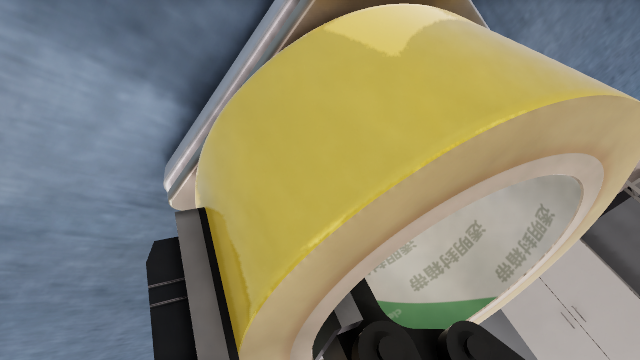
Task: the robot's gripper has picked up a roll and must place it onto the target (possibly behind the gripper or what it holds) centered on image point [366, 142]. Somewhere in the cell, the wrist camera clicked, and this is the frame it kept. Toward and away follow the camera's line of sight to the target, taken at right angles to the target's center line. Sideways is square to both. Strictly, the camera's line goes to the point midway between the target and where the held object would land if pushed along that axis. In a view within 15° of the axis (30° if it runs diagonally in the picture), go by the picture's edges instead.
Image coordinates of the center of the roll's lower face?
(360, 172)
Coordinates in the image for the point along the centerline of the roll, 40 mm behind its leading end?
(432, 266)
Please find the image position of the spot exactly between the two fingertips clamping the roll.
(245, 242)
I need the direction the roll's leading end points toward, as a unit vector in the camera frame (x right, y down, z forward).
[-0.40, -0.64, 0.66]
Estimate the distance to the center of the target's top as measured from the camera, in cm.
12.3 cm
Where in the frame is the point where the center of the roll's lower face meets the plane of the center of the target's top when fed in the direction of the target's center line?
(350, 156)
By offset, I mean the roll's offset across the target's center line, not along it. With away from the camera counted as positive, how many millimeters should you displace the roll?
-1.2 mm
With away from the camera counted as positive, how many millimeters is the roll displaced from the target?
1.2 mm
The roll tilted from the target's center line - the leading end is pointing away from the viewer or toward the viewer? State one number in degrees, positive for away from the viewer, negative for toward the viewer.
3
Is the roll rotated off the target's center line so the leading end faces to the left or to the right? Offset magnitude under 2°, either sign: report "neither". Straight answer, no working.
left
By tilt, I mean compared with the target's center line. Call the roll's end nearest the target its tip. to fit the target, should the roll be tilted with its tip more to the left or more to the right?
right
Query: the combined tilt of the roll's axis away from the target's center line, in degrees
5°
